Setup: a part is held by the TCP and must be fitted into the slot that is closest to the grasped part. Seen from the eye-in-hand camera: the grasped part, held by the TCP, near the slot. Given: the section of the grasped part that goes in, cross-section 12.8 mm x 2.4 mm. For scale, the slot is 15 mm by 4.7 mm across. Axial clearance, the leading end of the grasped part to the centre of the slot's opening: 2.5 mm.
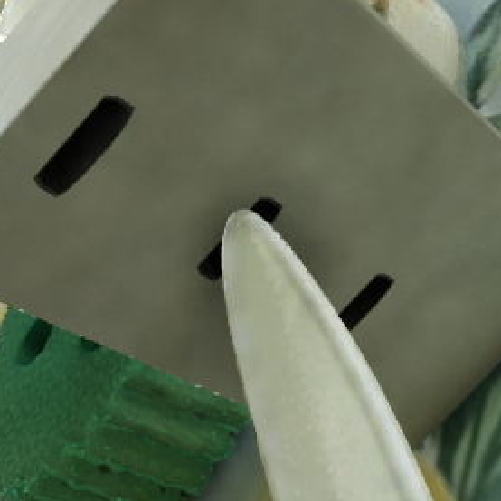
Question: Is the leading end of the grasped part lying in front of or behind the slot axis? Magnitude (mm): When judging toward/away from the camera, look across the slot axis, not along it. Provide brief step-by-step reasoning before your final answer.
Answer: Leading end at (235, 214), slot at (240, 239)
Gap along the axis ≈ 2.5 mm
Pushed straight in, it lands at (231, 205)
Its miss has a component of 35.1 px toward the viewer
Scale that way ≈ 5.3 px/mm
Offset = 35.1 / 5.3 = 6.6 mm
=> in front, 6.6 mm
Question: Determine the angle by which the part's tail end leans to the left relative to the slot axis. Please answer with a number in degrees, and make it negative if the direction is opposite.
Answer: 1
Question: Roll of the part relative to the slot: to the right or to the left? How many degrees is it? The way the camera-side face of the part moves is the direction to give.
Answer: right, 6°
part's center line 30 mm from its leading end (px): (298, 375)
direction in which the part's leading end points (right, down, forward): [-0.32, -0.45, 0.84]
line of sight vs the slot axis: 39°
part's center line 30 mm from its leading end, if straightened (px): (302, 368)
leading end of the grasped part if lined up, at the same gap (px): (244, 249)
